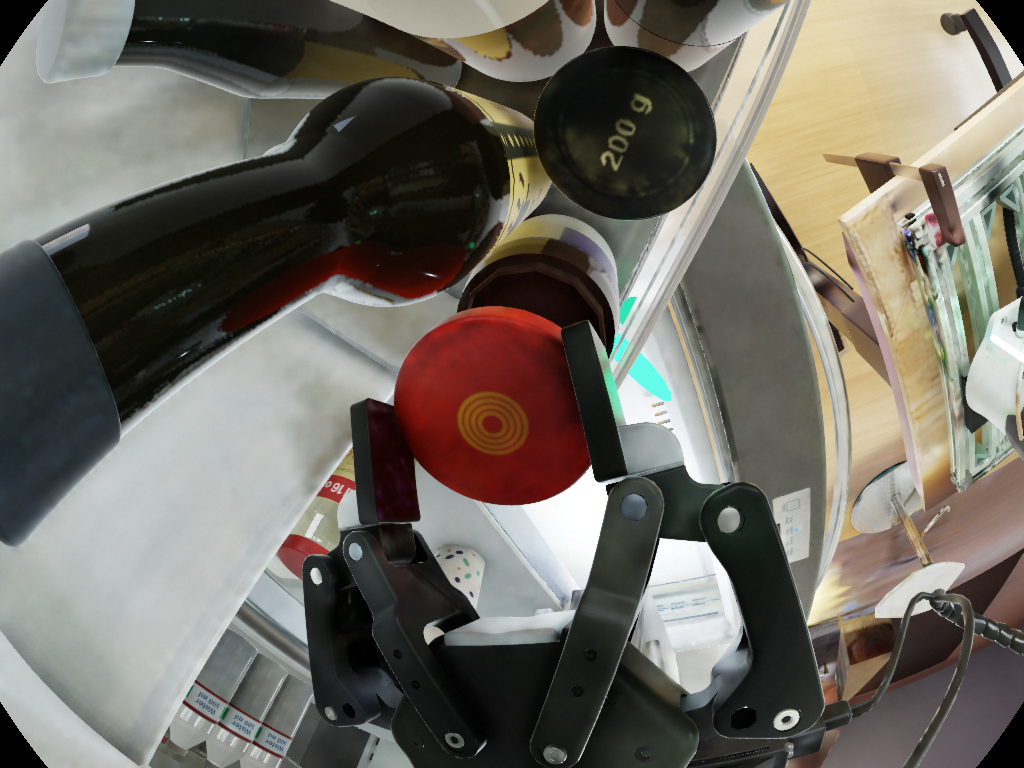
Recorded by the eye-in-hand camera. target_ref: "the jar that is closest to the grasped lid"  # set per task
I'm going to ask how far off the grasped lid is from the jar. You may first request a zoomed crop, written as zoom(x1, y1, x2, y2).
zoom(280, 180, 680, 580)
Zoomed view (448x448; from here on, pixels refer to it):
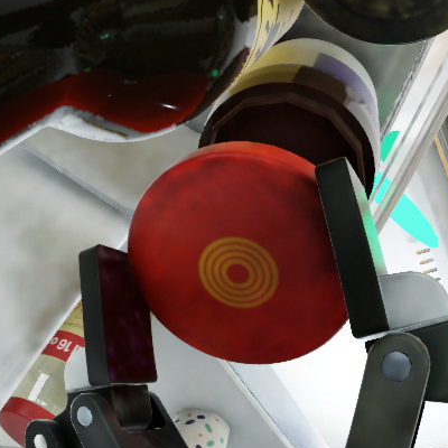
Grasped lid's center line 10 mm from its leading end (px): (238,272)
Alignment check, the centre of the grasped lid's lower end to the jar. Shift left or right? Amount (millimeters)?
Right, 0.2 mm
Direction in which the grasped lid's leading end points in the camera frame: [0.19, -0.42, 0.89]
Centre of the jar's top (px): (279,179)
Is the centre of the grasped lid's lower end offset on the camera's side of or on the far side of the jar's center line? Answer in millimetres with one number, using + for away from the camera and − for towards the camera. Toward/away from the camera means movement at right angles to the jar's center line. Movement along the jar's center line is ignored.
+5.6
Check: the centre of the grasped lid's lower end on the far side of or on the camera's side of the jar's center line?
Far side
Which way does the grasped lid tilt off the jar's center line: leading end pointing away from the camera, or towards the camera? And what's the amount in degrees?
Away, 7°
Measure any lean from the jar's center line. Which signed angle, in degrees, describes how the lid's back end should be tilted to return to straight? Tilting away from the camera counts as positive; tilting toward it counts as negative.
+7°
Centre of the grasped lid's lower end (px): (247,253)
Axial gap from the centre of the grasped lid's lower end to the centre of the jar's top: 37.5 mm
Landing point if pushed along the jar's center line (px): (273,192)
